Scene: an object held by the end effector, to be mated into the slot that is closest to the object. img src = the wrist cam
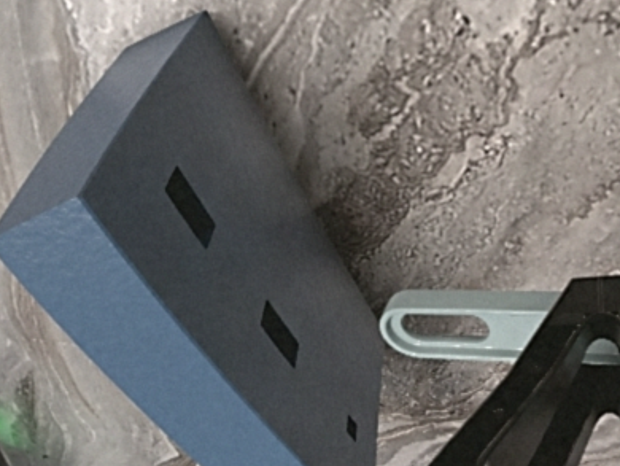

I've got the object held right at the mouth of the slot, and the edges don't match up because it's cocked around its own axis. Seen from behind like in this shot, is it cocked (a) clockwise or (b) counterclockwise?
a
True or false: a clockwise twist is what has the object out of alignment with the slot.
True
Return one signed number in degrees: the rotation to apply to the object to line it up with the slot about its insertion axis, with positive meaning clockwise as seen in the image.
-5
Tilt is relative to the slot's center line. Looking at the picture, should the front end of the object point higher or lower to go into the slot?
lower
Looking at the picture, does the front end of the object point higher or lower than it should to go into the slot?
higher
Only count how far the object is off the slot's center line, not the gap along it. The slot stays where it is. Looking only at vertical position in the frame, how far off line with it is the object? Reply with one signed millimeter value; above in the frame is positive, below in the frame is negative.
-3.9 mm
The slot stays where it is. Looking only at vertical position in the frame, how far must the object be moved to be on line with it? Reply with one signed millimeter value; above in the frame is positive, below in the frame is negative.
+3.9 mm
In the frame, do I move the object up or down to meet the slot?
up
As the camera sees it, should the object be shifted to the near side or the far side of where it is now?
the far side
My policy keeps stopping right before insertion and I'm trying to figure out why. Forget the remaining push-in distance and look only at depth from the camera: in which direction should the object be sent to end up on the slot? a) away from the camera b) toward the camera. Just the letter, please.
a
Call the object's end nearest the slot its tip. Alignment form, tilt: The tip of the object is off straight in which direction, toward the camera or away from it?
The tip is off straight by 10° away from the camera.
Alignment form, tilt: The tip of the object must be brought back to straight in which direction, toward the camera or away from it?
The tip must be brought back 10° toward the camera.
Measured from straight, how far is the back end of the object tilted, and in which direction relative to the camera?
10°, toward the camera
